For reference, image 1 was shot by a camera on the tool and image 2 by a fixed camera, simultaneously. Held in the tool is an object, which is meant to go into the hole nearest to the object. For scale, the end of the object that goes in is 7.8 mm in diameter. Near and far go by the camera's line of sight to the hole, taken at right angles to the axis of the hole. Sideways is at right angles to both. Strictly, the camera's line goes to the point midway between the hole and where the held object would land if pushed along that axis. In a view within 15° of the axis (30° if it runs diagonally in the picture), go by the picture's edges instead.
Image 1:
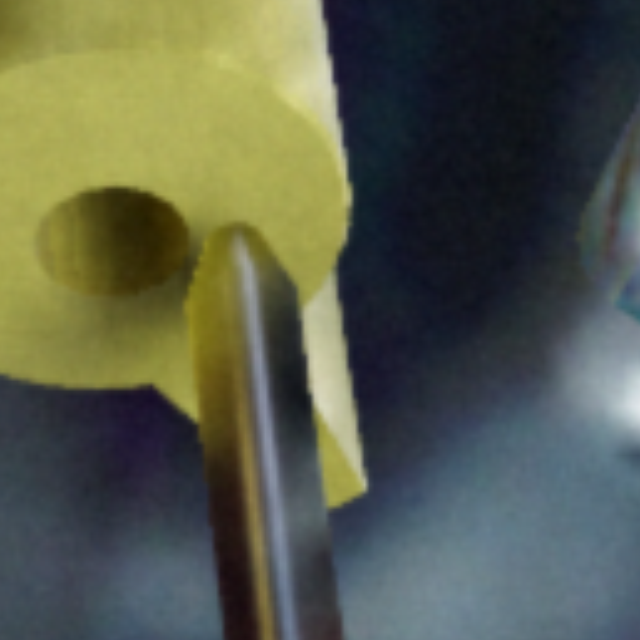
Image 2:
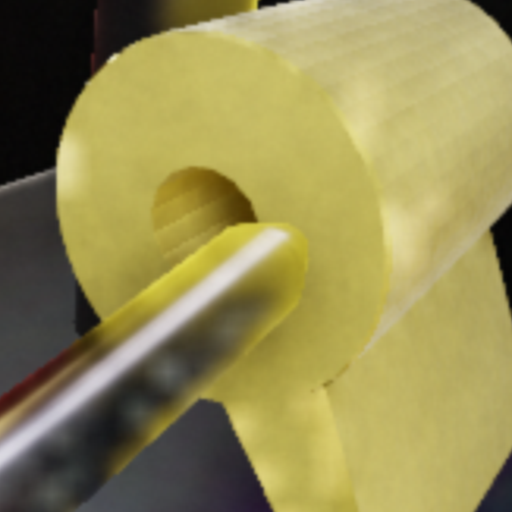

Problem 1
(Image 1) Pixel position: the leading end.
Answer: (234, 240)
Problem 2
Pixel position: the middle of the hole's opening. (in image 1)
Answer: (111, 244)
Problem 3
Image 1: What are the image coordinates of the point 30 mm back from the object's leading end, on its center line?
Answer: (283, 636)
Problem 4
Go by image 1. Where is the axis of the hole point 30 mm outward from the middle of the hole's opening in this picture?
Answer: (146, 620)
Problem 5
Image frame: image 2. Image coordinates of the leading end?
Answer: (287, 246)
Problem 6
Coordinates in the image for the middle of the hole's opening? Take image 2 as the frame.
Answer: (204, 229)
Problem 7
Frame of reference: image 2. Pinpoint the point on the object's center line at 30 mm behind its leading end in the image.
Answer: (46, 446)
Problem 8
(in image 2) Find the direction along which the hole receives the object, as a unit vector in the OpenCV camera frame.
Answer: [0.64, -0.34, 0.69]
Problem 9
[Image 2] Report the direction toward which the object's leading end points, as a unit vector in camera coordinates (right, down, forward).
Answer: [0.62, -0.42, 0.66]
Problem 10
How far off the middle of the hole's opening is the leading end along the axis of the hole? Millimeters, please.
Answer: 1.2 mm
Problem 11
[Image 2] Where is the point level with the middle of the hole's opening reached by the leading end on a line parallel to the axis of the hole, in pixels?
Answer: (293, 241)
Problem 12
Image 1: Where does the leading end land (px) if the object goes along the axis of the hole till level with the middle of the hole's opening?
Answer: (232, 227)
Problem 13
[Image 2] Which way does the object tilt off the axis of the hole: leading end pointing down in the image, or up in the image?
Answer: up
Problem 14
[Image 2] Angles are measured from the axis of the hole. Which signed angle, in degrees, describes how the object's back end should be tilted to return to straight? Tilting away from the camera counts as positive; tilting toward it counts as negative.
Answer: -3°
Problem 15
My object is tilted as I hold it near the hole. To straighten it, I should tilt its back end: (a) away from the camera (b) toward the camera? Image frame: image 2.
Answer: b
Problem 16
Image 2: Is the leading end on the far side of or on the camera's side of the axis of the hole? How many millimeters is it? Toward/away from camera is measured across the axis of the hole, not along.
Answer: camera's side, 7.2 mm
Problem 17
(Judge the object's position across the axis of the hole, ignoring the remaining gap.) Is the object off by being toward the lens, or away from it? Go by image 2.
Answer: Toward the lens, 7.2 mm.
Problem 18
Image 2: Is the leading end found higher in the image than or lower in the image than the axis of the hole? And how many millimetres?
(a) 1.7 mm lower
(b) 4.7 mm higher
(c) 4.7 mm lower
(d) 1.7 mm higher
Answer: c
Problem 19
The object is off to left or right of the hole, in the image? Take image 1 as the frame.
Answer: Right
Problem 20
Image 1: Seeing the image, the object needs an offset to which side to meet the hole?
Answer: The left
